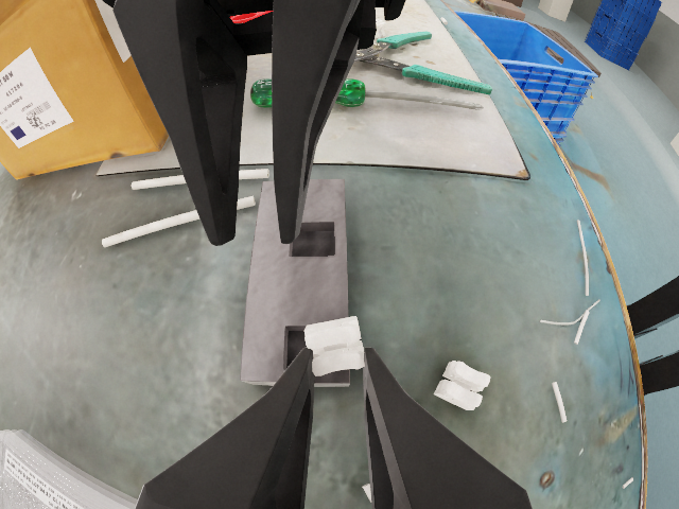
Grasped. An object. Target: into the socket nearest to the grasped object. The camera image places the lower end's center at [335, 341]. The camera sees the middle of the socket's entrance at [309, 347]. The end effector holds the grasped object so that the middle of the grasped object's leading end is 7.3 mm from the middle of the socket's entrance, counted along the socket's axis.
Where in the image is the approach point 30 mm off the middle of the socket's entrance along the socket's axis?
[300, 330]
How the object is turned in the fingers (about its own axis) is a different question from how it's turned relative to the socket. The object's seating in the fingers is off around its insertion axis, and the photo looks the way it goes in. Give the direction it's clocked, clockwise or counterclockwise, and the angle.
counterclockwise, 11.2°
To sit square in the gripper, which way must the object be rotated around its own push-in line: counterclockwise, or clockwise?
It must be rotated clockwise, by 11.2 degrees.
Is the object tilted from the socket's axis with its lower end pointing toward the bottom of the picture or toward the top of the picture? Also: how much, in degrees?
26.9 degrees up
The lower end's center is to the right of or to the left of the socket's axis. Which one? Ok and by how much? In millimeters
10.7 mm right
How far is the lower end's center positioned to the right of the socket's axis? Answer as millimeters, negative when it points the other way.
10.7
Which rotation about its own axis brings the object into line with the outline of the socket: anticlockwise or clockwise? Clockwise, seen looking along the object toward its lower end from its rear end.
clockwise
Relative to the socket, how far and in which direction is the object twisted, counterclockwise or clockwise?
It's twisted 10.5° counterclockwise.
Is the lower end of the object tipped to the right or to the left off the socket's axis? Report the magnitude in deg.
0.9 degrees right
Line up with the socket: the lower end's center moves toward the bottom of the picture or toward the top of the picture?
down
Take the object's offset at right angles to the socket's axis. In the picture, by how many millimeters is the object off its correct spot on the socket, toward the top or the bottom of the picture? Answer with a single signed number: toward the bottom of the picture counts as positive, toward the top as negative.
-1.2 mm
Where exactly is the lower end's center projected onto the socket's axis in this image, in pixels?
[307, 344]
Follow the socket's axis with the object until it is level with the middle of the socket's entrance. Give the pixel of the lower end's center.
[336, 345]
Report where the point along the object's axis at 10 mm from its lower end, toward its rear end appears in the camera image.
[335, 349]
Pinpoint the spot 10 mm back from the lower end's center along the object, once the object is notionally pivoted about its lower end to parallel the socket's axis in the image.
[335, 335]
